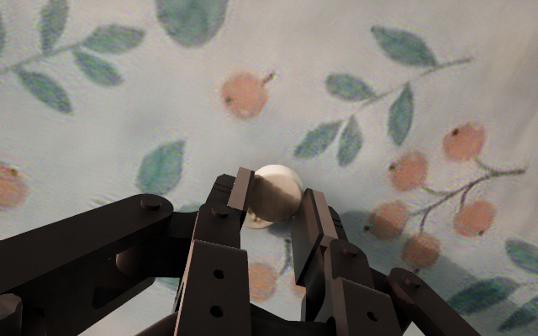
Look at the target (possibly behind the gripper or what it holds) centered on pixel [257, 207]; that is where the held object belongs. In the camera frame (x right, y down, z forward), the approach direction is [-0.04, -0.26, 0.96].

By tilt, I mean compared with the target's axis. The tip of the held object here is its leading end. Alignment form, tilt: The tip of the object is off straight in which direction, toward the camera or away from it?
The tip is off straight by 6° toward the camera.
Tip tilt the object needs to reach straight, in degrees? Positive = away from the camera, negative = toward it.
+6°
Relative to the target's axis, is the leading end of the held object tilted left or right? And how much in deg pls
Right, 3°
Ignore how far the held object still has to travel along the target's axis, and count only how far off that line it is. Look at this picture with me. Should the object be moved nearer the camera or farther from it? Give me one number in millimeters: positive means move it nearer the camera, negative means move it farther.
-10.5 mm
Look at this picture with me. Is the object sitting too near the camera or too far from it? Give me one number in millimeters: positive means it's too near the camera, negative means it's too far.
+10.5 mm
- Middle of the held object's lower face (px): [275, 188]
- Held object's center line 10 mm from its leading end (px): [275, 198]
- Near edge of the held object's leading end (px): [273, 163]
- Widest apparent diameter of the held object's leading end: 54 px
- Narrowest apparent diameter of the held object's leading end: 48 px
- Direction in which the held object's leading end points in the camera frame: [0.01, -0.37, 0.93]
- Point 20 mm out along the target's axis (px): [257, 225]
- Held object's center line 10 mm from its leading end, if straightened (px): [276, 196]
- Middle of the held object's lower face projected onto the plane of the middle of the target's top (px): [274, 184]
